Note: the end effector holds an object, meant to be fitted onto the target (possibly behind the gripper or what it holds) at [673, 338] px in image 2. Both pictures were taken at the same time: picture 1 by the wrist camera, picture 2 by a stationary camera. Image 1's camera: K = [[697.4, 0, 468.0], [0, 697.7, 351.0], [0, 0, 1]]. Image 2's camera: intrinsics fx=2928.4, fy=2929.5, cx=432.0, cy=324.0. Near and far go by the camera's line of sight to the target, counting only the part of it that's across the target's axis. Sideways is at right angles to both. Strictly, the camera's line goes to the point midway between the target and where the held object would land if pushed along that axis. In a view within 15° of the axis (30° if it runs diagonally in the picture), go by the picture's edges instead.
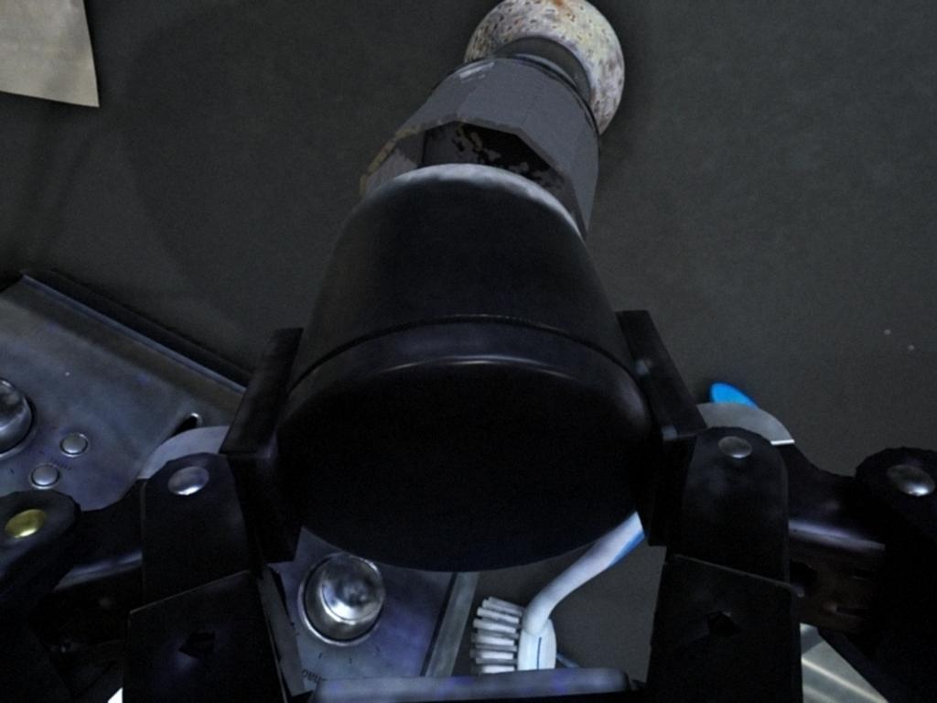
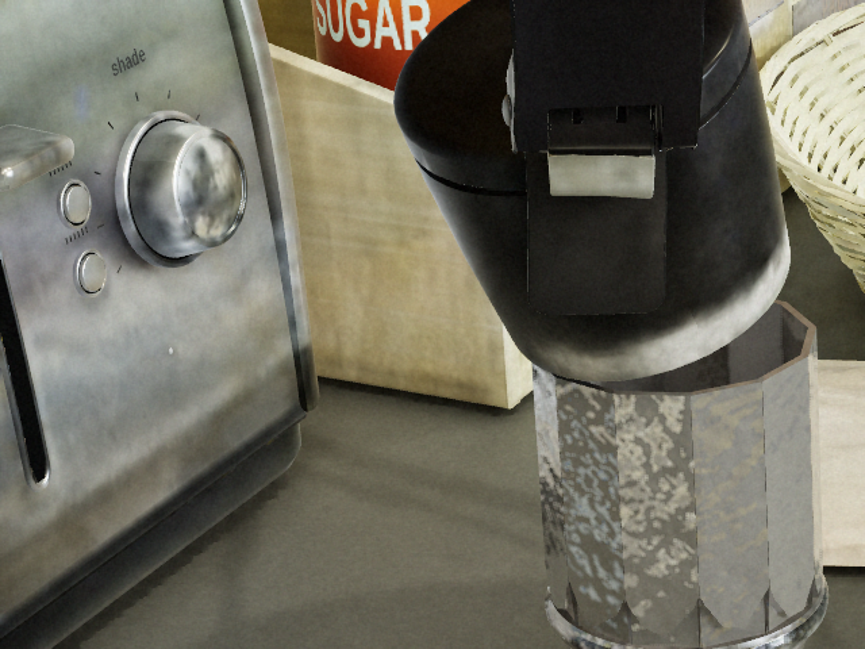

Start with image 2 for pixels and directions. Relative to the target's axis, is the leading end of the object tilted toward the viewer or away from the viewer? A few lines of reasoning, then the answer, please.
If it were straight, the object would be seen about 68° from end-on
It's seen about 56° from end-on
Its back end leans 68 - 56 = 12° toward the viewer, so its leading end points away from the viewer
Answer: Away
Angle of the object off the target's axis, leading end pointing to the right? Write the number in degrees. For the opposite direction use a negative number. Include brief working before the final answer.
Leading end at (649, 290)
10 mm back along its center line: (633, 244)
If it were straight, that would be at (647, 236)
The difference has a component of 13.8 px to the left
At about 5.87 px/mm, that's 13.8 / 5.87 = 2.4 mm
Its back end leans asin(2.4 / 10) = 14° that way, so its leading end points to the right
Answer: 14
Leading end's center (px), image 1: (458, 269)
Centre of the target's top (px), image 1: (467, 233)
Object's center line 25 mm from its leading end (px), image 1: (460, 361)
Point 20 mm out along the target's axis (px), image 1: (445, 277)
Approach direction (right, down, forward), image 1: [0.21, -0.55, 0.81]
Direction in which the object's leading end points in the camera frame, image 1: [-0.02, -0.74, 0.68]
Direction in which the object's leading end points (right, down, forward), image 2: [0.32, 0.78, 0.55]
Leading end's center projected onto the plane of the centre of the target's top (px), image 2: (652, 339)
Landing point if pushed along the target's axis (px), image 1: (468, 249)
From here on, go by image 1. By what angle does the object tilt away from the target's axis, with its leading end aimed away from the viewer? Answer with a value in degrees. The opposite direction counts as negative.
-7
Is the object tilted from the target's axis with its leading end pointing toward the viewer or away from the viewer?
Toward
